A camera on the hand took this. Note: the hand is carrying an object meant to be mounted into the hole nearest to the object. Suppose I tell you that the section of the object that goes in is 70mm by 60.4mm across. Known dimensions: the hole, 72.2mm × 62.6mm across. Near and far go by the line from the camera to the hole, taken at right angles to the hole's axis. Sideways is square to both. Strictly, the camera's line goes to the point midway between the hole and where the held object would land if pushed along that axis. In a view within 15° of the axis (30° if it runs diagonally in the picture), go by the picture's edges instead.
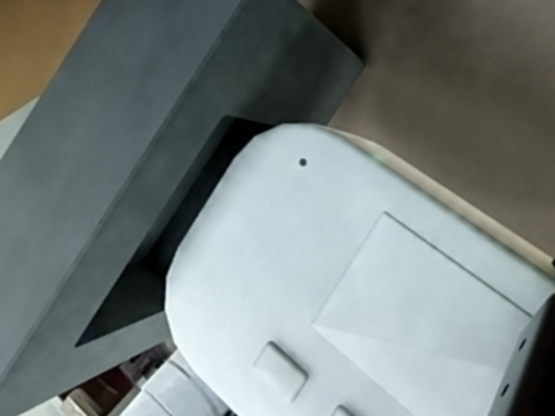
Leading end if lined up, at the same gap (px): (214, 234)
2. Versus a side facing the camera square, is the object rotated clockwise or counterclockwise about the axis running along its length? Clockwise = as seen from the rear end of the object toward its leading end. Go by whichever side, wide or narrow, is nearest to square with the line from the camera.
Counterclockwise
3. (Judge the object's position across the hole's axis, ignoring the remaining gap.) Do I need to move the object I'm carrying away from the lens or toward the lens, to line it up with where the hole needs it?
I need to move it toward the lens.
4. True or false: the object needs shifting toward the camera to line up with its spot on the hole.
True
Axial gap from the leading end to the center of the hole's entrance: 5 mm
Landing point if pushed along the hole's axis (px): (233, 187)
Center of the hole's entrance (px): (201, 223)
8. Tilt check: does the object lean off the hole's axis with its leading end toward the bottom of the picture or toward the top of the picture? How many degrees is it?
1 degree down
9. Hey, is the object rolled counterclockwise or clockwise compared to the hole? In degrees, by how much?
0 degrees
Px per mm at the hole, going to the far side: 1.0
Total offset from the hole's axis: 15 mm
